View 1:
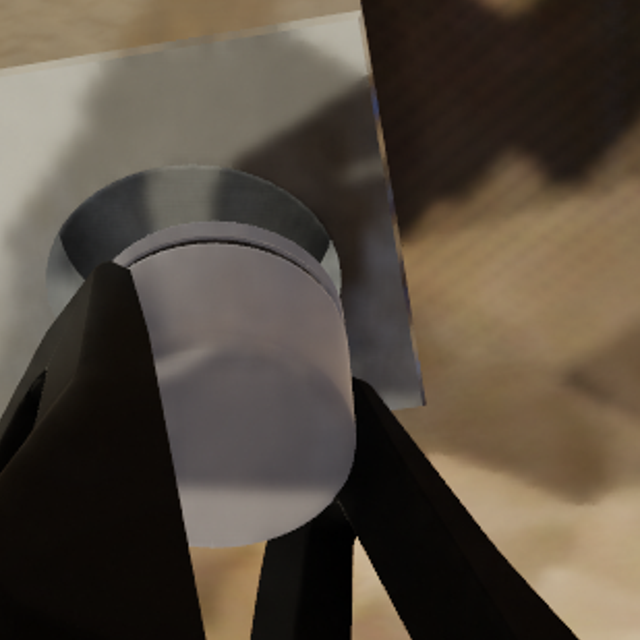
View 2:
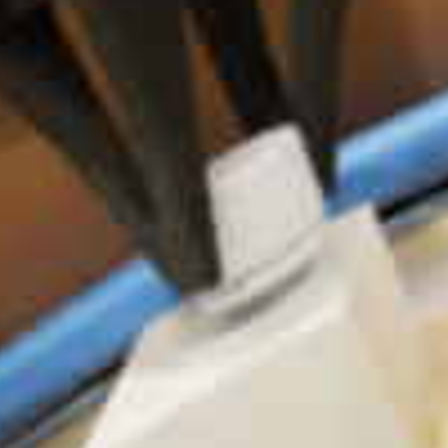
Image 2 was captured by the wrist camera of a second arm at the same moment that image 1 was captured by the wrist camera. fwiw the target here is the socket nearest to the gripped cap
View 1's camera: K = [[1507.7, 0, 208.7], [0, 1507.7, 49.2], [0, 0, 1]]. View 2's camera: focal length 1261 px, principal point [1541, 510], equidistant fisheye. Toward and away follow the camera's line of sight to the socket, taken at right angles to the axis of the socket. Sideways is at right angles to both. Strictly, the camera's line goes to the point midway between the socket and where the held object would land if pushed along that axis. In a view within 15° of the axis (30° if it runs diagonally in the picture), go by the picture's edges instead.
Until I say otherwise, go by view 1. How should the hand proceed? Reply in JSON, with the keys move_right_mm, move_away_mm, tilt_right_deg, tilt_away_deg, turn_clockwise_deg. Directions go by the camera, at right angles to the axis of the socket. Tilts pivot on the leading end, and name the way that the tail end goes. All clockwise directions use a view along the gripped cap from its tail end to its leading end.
{"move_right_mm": -2.8, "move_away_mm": -3.7, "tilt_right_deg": 0, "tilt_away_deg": 1, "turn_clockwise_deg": 0}
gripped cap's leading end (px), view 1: [215, 322]
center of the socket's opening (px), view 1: [193, 285]
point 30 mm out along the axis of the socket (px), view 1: [187, 474]
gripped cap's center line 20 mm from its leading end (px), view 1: [213, 444]
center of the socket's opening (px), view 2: [252, 293]
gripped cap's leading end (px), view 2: [267, 269]
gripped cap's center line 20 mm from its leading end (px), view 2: [228, 171]
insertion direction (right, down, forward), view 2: [-0.02, 0.79, 0.62]
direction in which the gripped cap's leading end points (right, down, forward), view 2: [-0.01, 0.78, 0.63]
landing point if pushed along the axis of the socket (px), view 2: [271, 280]
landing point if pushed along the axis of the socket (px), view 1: [215, 309]
